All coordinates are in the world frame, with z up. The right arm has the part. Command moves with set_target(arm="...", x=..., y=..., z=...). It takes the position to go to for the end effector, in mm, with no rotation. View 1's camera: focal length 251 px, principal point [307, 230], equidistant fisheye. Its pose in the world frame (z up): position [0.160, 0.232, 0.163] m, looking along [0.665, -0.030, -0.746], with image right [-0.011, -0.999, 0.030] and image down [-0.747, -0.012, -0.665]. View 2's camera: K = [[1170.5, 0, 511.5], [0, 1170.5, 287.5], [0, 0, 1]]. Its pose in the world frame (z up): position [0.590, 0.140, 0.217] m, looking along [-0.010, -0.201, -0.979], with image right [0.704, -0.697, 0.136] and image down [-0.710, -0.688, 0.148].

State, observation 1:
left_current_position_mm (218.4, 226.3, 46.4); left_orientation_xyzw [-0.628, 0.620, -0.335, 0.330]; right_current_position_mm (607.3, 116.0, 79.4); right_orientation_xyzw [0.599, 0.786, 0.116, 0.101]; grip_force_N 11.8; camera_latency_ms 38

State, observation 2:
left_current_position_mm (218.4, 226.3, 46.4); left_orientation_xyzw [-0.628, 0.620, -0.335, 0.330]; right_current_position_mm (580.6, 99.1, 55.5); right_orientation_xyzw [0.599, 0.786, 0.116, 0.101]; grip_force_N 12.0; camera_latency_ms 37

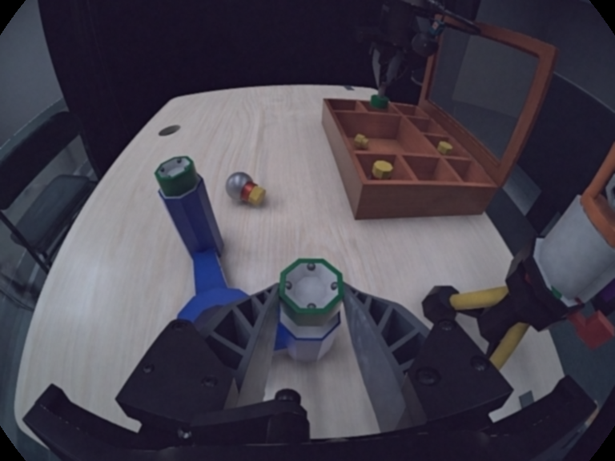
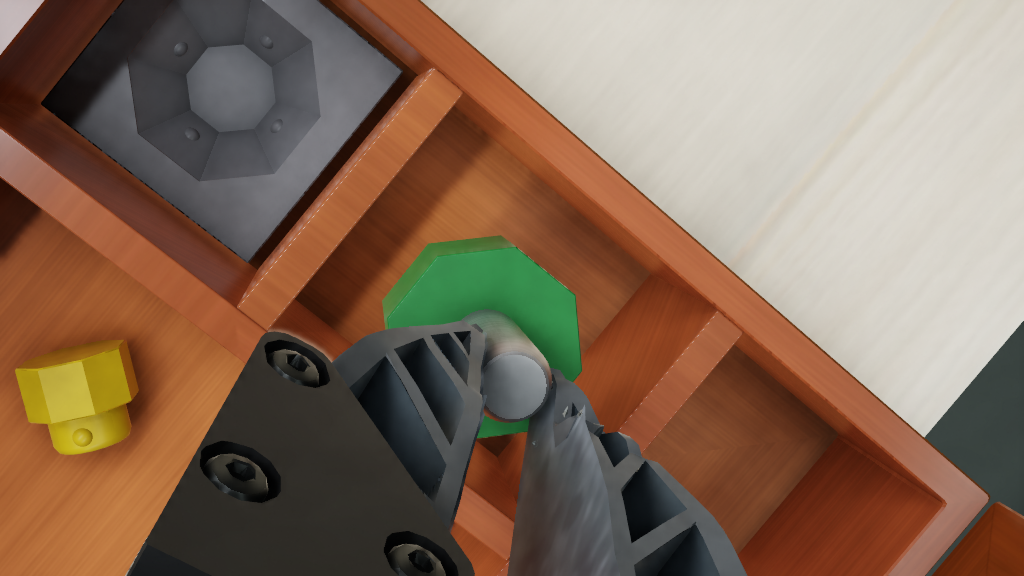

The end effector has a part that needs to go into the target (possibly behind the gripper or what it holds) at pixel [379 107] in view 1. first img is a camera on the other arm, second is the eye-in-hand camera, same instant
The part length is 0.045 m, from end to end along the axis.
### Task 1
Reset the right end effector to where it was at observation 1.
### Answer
set_target(arm="right", x=607.3, y=116.0, z=79.4)
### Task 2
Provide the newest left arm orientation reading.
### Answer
[-0.628, 0.620, -0.335, 0.330]
